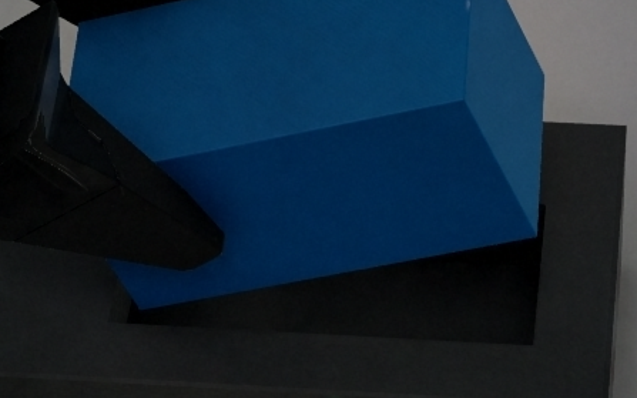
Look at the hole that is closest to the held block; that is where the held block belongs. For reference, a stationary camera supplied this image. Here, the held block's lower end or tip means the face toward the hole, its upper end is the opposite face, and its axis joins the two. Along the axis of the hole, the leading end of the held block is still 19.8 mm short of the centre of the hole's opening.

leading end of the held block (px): [342, 193]
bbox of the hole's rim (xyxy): [107, 184, 546, 345]
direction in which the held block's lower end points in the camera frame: [0.38, 0.61, 0.70]
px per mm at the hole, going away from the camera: 3.4
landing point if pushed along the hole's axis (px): [344, 271]
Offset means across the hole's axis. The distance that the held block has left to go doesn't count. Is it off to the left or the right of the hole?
right
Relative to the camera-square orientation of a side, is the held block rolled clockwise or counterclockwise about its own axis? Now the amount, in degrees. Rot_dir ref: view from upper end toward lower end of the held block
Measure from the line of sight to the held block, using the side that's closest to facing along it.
clockwise, 27 degrees
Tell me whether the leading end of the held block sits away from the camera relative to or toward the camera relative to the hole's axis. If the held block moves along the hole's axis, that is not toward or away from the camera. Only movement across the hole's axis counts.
toward
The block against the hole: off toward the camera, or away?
toward the camera
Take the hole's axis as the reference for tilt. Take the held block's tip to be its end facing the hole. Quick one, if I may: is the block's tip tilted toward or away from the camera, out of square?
Away
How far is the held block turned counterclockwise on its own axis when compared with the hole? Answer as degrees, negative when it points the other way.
0
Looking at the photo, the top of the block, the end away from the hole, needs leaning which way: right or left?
right
